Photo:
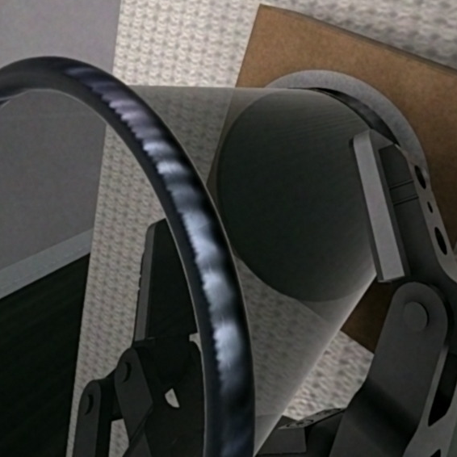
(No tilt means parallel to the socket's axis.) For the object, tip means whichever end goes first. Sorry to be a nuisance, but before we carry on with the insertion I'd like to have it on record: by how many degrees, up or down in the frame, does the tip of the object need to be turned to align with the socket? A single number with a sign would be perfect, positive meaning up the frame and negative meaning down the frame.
+5°
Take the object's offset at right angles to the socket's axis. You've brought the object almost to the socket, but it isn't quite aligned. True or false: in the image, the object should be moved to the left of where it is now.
True
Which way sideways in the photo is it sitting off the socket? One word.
right
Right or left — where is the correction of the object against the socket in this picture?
Left
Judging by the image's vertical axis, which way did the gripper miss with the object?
Up
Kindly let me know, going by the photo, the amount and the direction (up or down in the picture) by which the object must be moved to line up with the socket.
Down, 3 mm
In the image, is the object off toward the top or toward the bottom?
Top
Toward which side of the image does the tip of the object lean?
Right
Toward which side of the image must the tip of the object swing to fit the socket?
Left
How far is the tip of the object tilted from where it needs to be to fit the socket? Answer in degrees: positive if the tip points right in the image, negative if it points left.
+3°
